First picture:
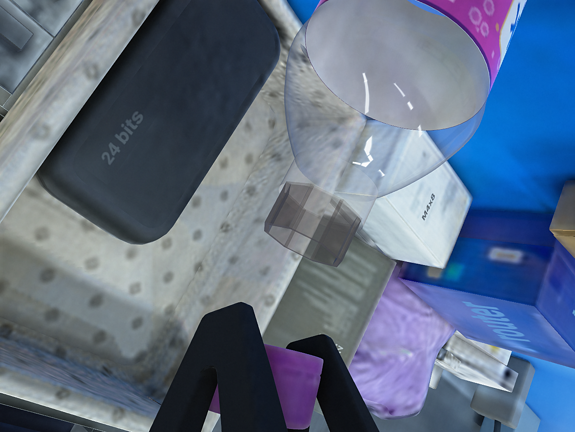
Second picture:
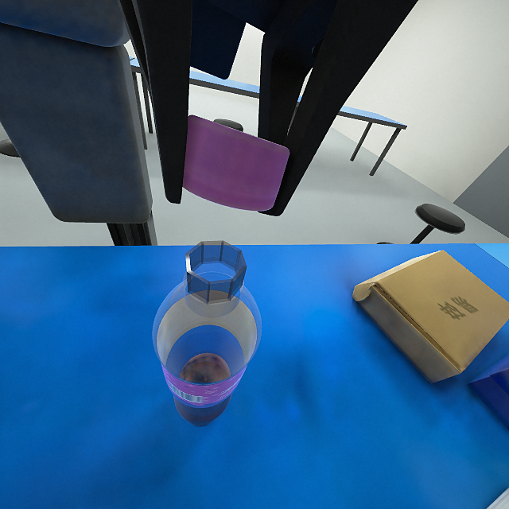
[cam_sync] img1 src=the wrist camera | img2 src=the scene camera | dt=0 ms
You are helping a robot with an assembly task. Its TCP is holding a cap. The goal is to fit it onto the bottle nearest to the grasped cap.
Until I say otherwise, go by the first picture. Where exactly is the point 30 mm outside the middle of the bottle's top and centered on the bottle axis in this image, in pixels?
[251, 346]
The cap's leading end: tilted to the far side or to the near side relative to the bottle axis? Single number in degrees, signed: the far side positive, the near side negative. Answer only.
1
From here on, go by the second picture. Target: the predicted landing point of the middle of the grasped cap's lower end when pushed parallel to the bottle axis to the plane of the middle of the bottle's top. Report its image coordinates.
[220, 254]
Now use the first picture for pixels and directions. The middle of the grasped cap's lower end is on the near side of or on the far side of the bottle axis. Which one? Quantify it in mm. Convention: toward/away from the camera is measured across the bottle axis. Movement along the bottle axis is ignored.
near side, 0.5 mm
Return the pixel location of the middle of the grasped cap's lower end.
[266, 347]
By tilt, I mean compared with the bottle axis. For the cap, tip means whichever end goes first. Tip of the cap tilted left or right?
Left
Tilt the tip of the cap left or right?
Right
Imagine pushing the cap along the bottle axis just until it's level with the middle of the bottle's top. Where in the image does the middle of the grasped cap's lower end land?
[313, 250]
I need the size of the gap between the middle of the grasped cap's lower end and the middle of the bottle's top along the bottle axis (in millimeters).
28.5 mm
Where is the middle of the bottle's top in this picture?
[301, 245]
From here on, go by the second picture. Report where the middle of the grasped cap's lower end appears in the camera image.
[228, 191]
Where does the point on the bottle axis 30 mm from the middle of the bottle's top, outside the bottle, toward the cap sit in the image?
[223, 191]
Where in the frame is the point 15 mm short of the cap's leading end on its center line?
[240, 139]
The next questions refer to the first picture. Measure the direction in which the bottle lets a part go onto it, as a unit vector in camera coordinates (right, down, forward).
[0.44, -0.85, 0.28]
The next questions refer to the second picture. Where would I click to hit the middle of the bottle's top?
[216, 260]
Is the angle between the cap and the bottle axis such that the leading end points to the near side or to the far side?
near side
